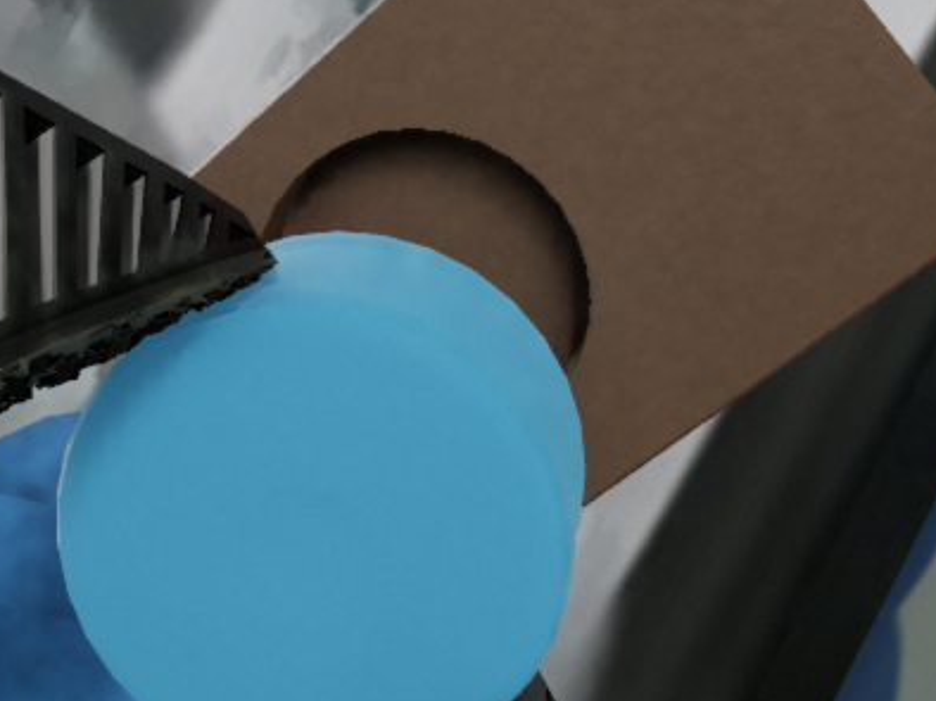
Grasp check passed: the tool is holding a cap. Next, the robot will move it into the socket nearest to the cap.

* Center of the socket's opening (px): [418, 298]
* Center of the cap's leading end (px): [349, 462]
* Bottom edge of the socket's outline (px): [419, 456]
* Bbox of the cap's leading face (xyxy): [122, 232, 583, 671]
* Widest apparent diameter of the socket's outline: 340 px
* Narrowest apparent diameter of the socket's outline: 318 px
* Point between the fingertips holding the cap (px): [349, 477]
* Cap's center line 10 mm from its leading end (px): [323, 516]
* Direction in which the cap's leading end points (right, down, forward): [0.11, -0.26, 0.96]
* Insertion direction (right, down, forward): [0.18, -0.31, 0.93]
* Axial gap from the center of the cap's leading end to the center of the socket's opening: 51 mm
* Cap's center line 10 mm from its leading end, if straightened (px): [312, 523]
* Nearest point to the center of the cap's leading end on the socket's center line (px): [285, 498]
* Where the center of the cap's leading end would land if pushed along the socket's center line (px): [463, 271]
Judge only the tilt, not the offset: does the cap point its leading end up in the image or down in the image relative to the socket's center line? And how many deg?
3 degrees down
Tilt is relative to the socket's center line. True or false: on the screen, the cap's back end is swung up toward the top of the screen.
True
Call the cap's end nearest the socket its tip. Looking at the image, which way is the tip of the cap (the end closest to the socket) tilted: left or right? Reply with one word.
left
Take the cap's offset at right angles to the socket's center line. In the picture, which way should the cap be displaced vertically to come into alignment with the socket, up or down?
Down
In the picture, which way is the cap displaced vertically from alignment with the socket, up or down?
Up
